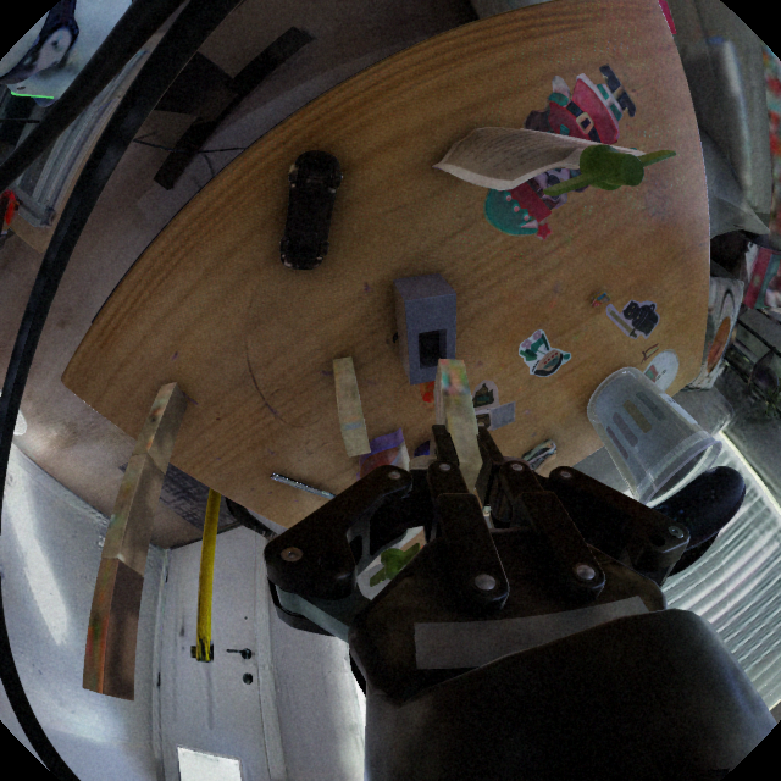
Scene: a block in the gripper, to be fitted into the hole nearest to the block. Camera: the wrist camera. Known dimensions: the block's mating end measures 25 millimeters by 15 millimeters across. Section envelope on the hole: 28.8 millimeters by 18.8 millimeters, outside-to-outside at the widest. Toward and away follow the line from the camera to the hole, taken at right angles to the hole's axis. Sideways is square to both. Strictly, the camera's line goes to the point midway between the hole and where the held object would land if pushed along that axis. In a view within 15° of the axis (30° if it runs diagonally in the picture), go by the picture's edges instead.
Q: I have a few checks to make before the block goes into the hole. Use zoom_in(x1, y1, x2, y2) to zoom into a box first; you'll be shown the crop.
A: zoom_in(410, 280, 620, 490)
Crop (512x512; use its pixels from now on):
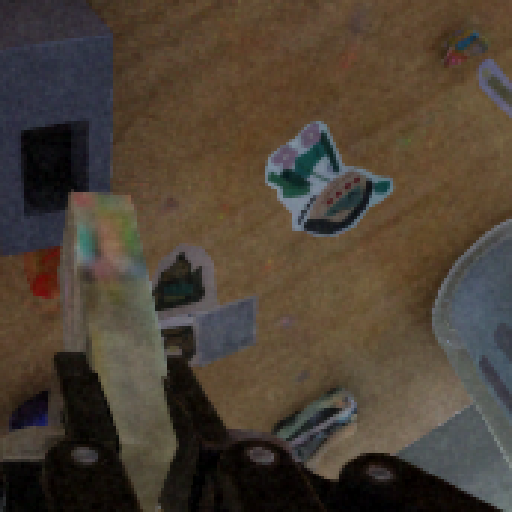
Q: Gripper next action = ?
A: Tilt the block's back end 11.3° to the right and 6.0° away from the viewer, pivoting on its leading end. Turn it 7.6° anticlockwise, as seen from its back end. Then push it straight in.
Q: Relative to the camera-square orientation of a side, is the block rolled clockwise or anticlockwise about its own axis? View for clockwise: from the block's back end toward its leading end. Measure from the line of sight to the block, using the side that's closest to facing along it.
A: Clockwise
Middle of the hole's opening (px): [55, 169]
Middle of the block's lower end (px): [93, 234]
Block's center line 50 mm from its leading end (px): [116, 384]
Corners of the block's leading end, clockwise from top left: [69, 190], [131, 194], [115, 274], [56, 271]
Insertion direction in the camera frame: [-0.19, -0.63, 0.76]
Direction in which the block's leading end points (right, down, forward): [0.03, -0.64, 0.77]
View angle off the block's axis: 37.8°
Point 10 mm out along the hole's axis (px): [66, 190]
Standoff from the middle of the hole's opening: 30.8 mm
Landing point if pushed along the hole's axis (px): [57, 166]
